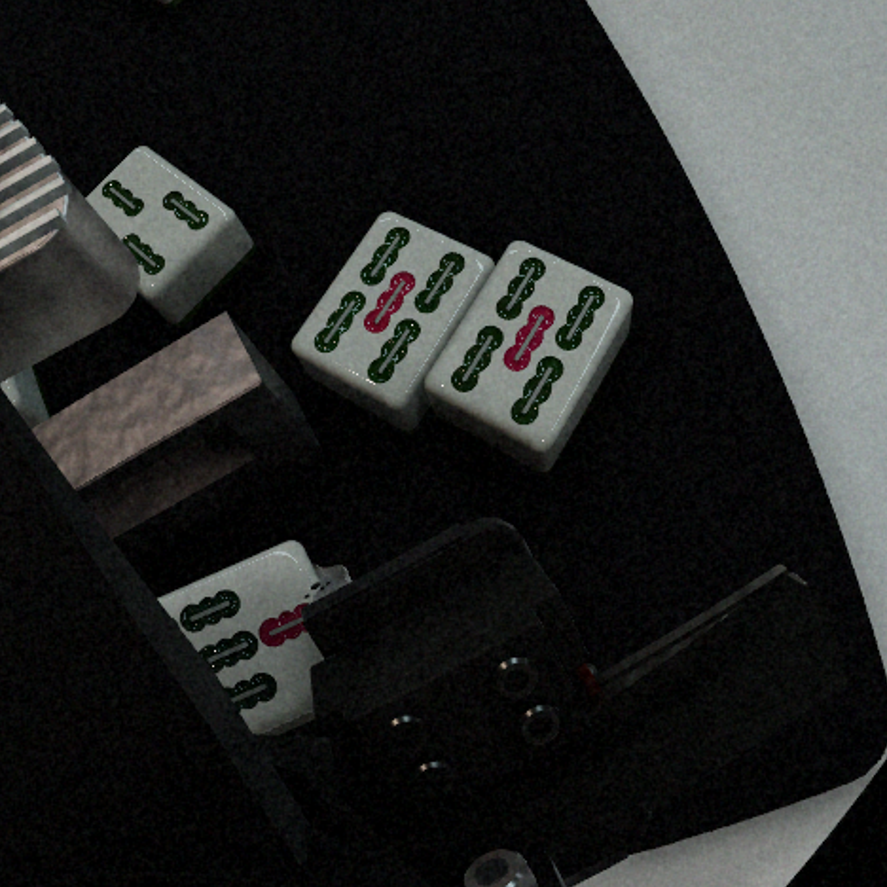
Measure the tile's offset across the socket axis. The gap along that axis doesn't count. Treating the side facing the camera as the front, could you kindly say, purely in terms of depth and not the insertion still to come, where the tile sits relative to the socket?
In front of it

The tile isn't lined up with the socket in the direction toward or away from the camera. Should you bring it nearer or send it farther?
Farther
